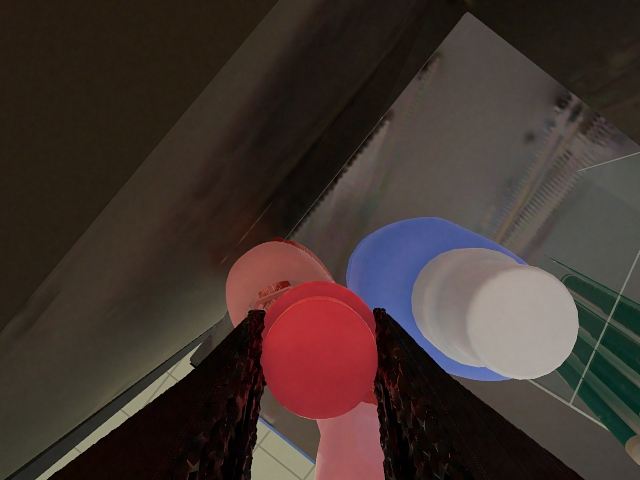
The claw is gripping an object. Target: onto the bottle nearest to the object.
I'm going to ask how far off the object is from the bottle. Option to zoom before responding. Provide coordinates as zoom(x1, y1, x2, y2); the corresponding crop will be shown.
zoom(190, 200, 440, 450)
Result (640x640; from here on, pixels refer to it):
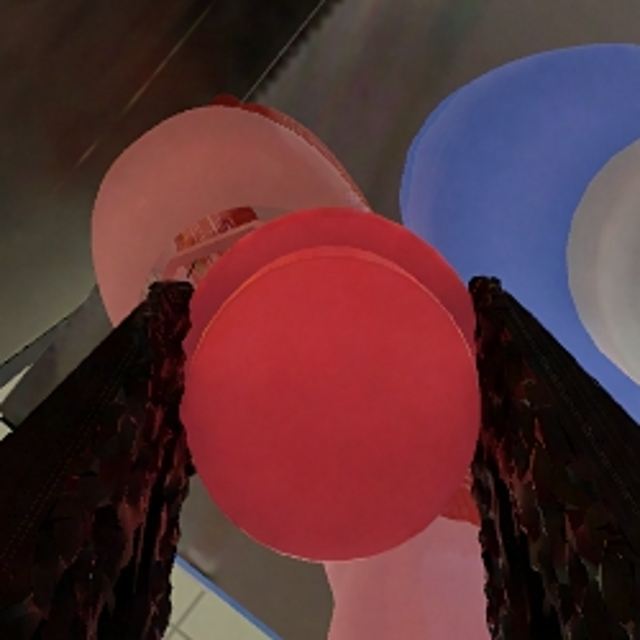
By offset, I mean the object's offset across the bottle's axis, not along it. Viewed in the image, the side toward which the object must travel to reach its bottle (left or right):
Left
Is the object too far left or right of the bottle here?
right
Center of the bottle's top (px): (251, 343)
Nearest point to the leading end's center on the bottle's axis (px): (247, 353)
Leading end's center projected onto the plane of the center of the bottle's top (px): (330, 342)
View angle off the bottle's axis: 16°
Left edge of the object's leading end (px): (188, 332)
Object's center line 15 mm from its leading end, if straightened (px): (332, 392)
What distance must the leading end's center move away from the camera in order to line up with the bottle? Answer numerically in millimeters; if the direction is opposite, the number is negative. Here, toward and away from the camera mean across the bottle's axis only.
+1.6
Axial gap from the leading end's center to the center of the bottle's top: 4.8 mm
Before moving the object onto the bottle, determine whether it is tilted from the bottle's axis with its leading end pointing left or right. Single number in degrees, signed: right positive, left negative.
+1
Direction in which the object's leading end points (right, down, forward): [-0.01, 0.12, 0.99]
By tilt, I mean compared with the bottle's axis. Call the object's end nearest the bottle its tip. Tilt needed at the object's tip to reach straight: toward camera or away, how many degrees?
Toward, 5°
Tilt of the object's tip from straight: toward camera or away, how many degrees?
Away, 5°
